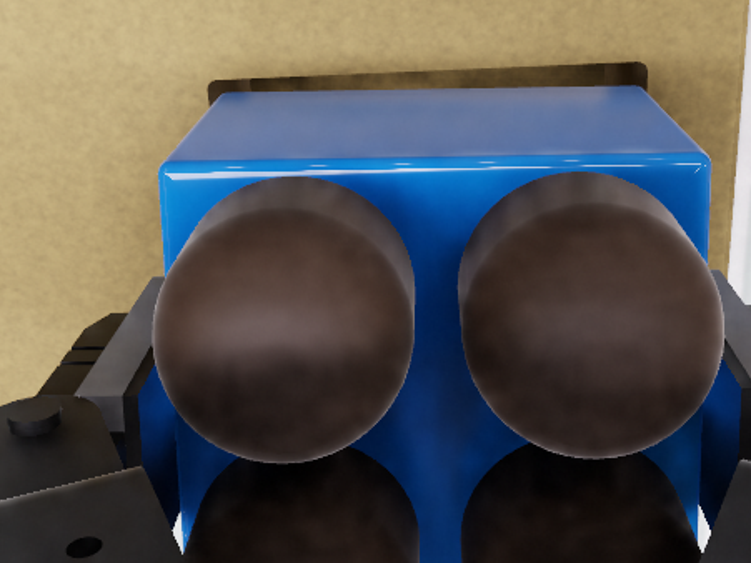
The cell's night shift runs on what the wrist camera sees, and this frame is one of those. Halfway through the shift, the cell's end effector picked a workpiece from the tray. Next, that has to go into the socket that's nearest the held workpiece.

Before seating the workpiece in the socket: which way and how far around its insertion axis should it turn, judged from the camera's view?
counterclockwise 2°
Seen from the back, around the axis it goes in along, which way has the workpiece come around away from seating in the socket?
Clockwise
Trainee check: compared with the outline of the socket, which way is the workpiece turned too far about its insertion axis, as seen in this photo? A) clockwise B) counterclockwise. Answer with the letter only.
A
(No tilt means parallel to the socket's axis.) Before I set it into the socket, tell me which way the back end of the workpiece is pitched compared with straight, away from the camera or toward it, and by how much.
Toward the camera by 12°
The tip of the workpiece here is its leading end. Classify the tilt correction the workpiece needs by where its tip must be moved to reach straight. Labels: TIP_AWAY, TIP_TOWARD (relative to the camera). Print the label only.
TIP_TOWARD
